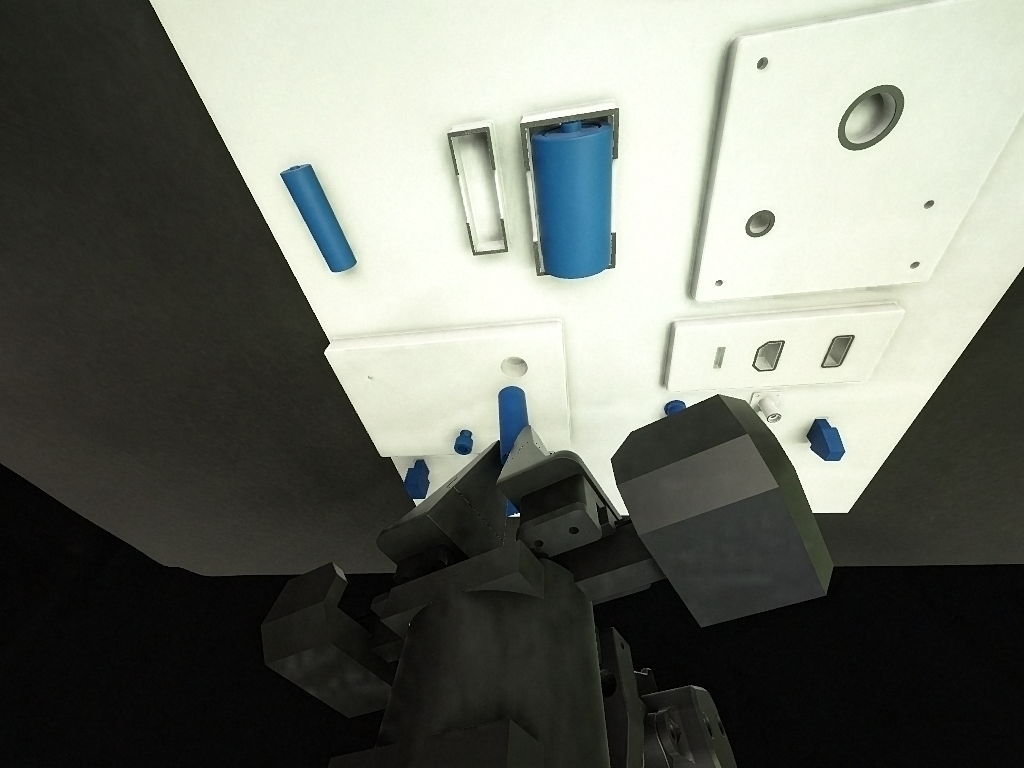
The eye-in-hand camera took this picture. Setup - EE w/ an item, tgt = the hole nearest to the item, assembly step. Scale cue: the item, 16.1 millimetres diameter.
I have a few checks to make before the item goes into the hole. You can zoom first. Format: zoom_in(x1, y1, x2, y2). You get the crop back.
zoom_in(460, 330, 600, 470)
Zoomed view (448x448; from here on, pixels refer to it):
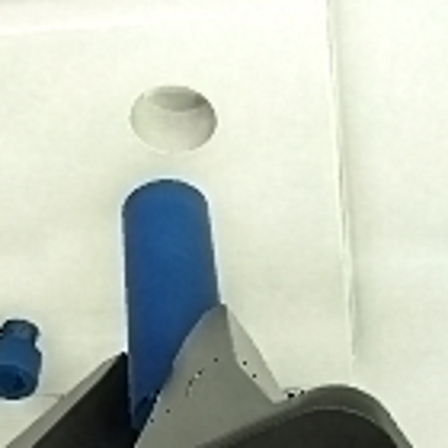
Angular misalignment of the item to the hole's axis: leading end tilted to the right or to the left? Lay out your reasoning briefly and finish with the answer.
Leading end at x=165, y=210
30 mm back along its center line: x=175, y=330
If it were straight, that would be at x=152, y=331
The difference has a component of 23.1 px to the right
At about 5.98 px/mm, that's 23.1 / 5.98 = 3.9 mm
Its rear end leans asin(3.9 / 30) = 7° that way, so its leading end points to the left
=> Left
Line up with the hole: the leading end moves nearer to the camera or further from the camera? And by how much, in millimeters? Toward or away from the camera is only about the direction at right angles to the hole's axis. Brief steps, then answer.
Leading end at x=165, y=210, hole at x=172, y=120
Gap along the axis ≈ 20.8 mm
Pushed straight in, it lands at x=173, y=139
Its miss has a component of 18.5 px further from the camera
Scale that way ≈ 3.96 px/mm
Offset = 18.5 / 3.96 = 4.7 mm
=> 4.7 mm nearer
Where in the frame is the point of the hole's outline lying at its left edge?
x=129, y=115
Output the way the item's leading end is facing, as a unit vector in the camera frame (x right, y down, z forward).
[-0.06, -0.64, 0.76]
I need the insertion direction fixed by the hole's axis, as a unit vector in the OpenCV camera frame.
[0.07, -0.65, 0.75]
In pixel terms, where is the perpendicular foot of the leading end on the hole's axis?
x=164, y=191
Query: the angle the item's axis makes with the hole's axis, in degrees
8
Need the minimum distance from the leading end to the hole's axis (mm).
4.7
